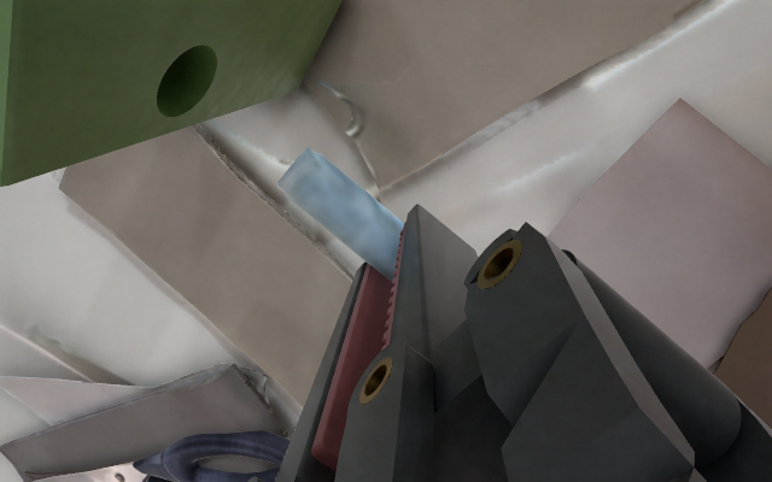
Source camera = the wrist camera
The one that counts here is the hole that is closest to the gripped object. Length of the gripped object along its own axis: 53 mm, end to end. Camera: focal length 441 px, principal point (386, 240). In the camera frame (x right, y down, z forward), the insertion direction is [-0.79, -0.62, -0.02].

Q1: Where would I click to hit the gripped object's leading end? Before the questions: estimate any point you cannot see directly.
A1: (291, 165)

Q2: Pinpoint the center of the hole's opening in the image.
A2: (188, 82)

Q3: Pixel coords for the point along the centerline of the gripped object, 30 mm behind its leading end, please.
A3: (374, 233)

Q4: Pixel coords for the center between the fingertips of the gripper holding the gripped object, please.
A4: (414, 266)

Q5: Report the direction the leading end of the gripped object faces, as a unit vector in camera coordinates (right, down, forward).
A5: [-0.76, -0.63, -0.15]

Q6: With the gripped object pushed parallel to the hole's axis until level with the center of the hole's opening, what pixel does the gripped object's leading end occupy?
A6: (196, 91)

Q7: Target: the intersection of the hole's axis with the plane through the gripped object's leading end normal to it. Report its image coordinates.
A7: (288, 160)

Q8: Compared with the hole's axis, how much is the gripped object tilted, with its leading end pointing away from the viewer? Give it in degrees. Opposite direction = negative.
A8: -7

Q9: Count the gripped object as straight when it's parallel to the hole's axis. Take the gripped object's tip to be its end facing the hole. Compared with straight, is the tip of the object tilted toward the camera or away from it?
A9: The tip is tilted 7° toward the camera.

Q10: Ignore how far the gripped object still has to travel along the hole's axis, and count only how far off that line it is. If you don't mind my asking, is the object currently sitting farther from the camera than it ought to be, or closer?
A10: farther

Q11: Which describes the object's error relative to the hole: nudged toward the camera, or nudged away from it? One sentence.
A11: It's nudged away from the camera.

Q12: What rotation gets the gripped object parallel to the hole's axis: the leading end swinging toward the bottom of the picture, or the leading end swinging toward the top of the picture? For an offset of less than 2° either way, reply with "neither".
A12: neither

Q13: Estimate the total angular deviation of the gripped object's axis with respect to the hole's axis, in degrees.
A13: 7°
